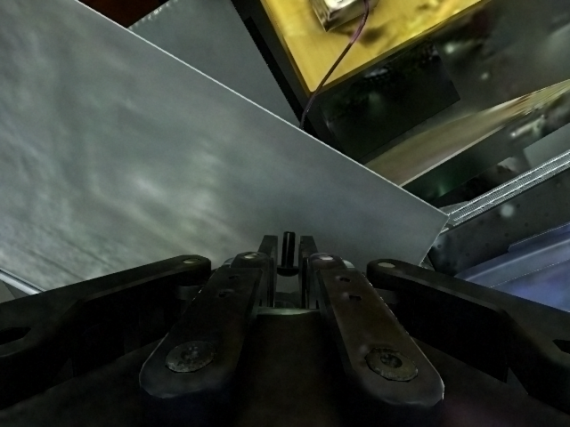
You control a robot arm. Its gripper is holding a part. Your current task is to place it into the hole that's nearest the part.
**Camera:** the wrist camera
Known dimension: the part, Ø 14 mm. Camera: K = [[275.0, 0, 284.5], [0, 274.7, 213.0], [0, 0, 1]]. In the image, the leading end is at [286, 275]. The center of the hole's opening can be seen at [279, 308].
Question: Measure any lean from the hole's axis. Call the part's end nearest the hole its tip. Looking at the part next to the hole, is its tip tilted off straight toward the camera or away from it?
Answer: Its tip is tilted off toward the camera.

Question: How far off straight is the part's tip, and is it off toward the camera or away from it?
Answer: 10°, toward the camera
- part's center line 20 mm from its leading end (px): [289, 234]
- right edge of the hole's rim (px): [295, 309]

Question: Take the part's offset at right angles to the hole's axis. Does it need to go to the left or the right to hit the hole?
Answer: left
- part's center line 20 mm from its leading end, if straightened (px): [289, 235]
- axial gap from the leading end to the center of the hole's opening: 16.9 mm
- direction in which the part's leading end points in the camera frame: [-0.07, 1.00, -0.06]
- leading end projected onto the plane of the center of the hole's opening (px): [284, 308]
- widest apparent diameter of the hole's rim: 33 px
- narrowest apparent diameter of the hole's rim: 15 px
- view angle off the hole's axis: 64°
